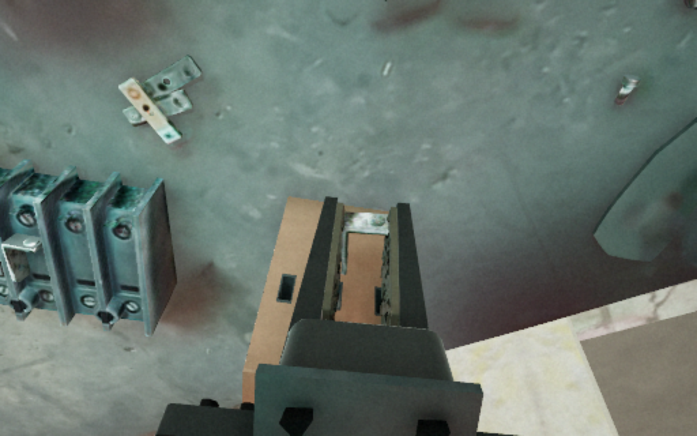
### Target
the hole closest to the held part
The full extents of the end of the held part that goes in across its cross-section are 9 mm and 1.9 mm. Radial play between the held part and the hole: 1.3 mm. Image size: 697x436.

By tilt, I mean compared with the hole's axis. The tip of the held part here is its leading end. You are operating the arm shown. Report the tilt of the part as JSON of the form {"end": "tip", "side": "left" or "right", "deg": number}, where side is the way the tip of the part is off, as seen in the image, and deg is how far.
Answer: {"end": "tip", "side": "right", "deg": 7}
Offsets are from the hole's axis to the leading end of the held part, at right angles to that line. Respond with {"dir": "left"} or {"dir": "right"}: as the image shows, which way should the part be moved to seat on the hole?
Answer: {"dir": "left"}
